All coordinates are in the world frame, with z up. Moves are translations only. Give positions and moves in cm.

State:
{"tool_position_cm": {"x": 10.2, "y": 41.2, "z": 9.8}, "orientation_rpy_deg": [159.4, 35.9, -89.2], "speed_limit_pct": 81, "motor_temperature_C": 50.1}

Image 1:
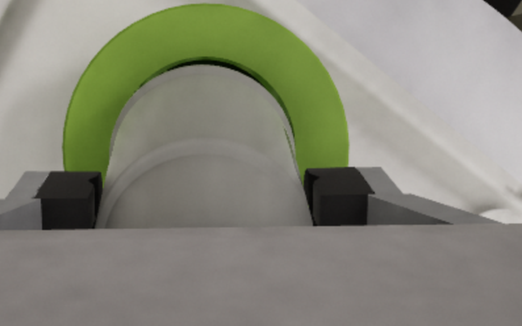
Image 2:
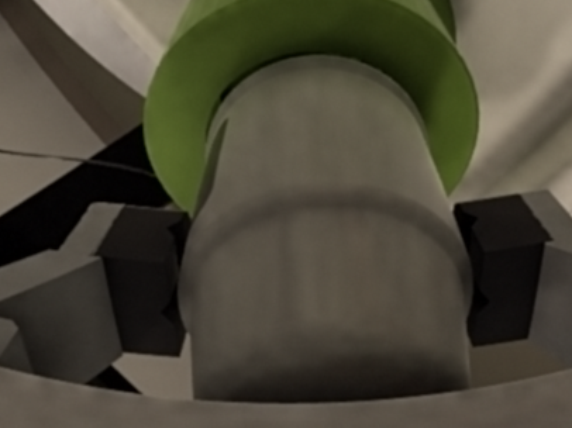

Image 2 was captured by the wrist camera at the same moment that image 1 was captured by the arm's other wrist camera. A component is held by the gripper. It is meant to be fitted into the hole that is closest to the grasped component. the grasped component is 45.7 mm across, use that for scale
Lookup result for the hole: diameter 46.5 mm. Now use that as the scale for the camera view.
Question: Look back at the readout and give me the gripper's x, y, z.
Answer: {"x": 10.2, "y": 41.2, "z": 9.8}
